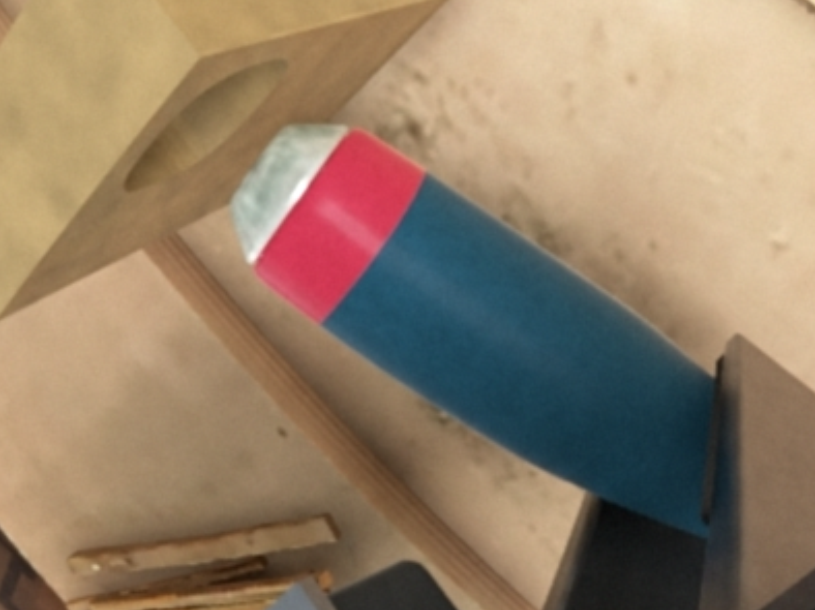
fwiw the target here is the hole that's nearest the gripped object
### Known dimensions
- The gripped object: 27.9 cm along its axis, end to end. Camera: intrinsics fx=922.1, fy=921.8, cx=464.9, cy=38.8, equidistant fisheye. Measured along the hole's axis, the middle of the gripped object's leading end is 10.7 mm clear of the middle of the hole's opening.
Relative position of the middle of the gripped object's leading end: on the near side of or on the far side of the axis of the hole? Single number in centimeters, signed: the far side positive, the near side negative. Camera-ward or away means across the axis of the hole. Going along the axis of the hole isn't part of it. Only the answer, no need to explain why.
0.0

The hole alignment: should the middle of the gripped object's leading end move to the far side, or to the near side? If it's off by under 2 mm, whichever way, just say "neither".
neither

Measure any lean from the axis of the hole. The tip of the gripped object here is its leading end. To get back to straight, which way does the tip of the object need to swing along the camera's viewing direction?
Away from the camera

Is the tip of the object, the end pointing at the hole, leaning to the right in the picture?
No

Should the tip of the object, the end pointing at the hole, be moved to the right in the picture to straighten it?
Yes

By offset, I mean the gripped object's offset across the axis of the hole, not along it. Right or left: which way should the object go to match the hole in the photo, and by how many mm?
Left, 3 mm

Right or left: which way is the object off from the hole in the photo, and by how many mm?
Right, 3 mm

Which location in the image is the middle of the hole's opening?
[206, 125]

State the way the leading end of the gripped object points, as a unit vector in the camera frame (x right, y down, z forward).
[-0.81, -0.59, -0.03]

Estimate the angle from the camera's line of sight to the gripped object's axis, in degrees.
85.9°

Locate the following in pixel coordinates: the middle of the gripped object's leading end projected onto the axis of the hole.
[244, 172]

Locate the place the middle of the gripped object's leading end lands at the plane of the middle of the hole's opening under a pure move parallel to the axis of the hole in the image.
[218, 117]
